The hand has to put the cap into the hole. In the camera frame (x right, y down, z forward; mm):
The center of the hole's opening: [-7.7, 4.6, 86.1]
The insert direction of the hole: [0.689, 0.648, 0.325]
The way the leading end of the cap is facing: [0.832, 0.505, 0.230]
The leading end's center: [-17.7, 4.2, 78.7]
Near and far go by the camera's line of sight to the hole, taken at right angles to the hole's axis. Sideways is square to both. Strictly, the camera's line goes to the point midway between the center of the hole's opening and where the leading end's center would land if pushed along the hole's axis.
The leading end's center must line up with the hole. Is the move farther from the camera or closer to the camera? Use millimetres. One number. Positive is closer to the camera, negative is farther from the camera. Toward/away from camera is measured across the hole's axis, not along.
-3.5

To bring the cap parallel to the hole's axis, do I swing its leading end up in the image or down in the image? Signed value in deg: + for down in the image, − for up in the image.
11

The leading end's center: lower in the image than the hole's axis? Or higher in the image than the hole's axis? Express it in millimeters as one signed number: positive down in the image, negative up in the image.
7.2

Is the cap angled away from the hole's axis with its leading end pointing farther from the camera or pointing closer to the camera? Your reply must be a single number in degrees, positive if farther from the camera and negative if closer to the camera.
-7
